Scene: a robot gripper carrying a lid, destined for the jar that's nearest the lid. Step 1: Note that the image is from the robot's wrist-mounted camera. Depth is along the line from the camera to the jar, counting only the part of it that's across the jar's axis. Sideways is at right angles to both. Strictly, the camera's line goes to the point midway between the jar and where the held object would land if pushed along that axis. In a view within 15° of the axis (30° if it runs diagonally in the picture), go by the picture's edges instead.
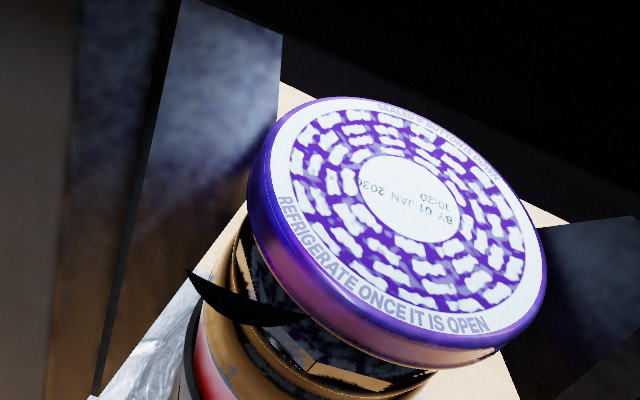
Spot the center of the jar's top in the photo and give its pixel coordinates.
(367, 247)
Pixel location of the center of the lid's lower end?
(392, 218)
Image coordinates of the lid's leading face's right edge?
(520, 312)
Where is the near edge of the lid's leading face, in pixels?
(315, 324)
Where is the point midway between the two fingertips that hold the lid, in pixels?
(372, 203)
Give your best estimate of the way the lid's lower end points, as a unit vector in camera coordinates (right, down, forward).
[-0.34, 0.63, 0.70]
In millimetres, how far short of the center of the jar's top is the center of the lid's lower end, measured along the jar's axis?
9.2 mm
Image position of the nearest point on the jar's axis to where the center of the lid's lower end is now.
(383, 226)
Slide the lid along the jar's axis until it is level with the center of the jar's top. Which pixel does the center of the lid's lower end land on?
(376, 240)
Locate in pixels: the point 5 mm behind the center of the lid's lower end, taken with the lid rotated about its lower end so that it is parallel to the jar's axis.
(402, 205)
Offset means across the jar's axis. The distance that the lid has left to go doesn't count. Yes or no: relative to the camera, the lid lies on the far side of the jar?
Yes
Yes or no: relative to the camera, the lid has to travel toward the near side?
Yes
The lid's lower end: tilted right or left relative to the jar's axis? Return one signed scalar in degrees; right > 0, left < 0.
-1
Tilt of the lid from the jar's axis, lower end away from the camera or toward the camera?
toward
